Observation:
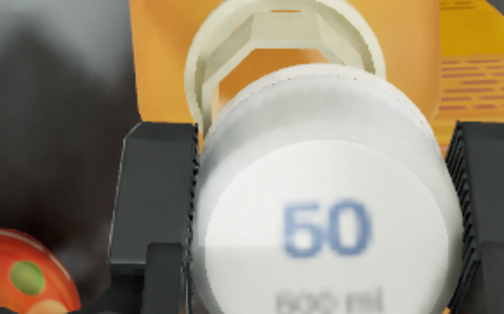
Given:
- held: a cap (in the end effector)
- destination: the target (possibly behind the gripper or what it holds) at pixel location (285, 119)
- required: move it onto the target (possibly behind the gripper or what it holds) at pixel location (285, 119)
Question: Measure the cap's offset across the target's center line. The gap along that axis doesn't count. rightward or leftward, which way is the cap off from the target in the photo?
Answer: rightward
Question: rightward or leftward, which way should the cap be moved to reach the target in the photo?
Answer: leftward
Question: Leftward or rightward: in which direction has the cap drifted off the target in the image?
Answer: Rightward
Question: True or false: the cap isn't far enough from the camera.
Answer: False
